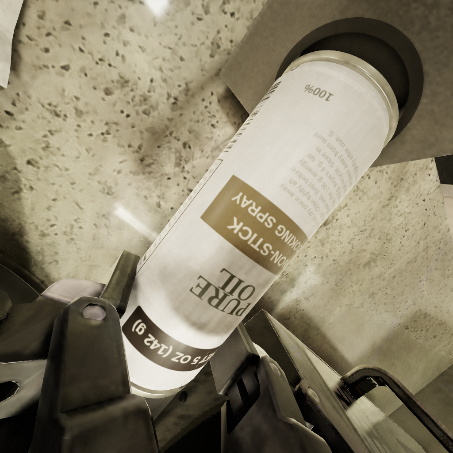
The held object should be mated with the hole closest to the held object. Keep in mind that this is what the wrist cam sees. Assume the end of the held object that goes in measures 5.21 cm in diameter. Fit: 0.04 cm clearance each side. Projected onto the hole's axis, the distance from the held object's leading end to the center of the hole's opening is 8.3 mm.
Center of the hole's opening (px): (330, 109)
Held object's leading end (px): (328, 114)
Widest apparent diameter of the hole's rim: 135 px
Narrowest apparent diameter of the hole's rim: 117 px
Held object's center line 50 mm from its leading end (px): (255, 206)
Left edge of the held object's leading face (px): (280, 83)
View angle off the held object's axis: 54°
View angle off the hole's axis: 38°
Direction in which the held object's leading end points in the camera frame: [0.62, -0.78, -0.07]
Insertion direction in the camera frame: [0.56, -0.80, 0.21]
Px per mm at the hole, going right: 2.2
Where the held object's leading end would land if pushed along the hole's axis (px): (336, 102)
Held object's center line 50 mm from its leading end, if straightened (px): (268, 204)

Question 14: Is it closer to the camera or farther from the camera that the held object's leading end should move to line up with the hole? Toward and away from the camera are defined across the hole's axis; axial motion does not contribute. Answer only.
Farther

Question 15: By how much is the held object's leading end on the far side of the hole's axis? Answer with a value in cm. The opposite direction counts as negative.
-0.39

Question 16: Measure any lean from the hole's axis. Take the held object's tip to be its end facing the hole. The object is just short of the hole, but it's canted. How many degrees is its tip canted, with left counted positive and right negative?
-5°

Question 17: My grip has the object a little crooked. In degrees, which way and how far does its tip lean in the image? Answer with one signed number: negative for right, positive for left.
-5°

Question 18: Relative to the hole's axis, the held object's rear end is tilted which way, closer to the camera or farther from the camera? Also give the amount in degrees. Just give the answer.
Farther, 15°

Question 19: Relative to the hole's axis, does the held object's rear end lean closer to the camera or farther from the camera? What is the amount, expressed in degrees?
Farther, 15°
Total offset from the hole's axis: 0.40 cm
